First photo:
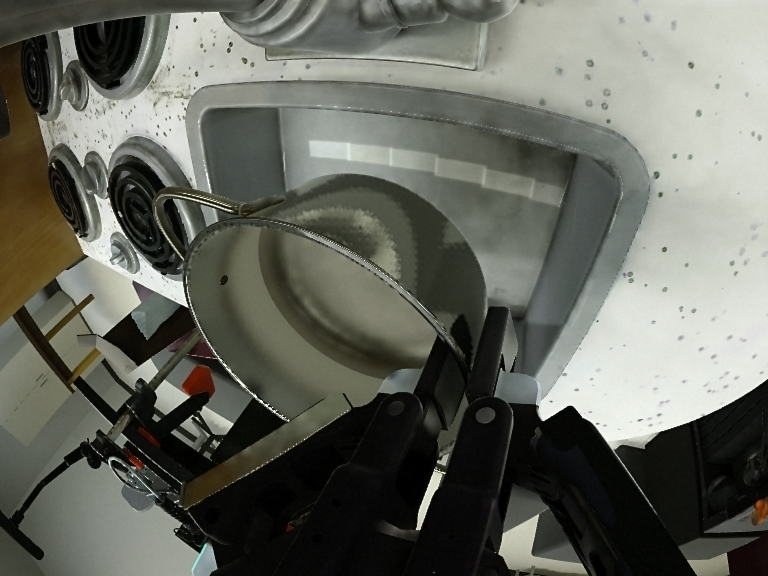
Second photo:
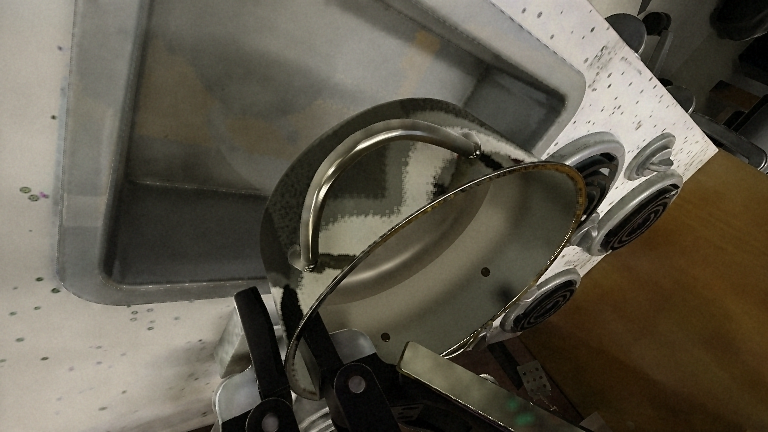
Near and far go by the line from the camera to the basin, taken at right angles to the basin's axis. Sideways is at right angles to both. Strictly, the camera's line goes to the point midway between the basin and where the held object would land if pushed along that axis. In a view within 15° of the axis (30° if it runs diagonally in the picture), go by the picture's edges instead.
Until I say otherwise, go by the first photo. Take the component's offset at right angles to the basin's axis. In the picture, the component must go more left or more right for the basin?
More left

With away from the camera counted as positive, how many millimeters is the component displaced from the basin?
-8 mm

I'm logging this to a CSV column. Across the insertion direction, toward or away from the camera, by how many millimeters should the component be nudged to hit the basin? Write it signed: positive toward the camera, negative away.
-8
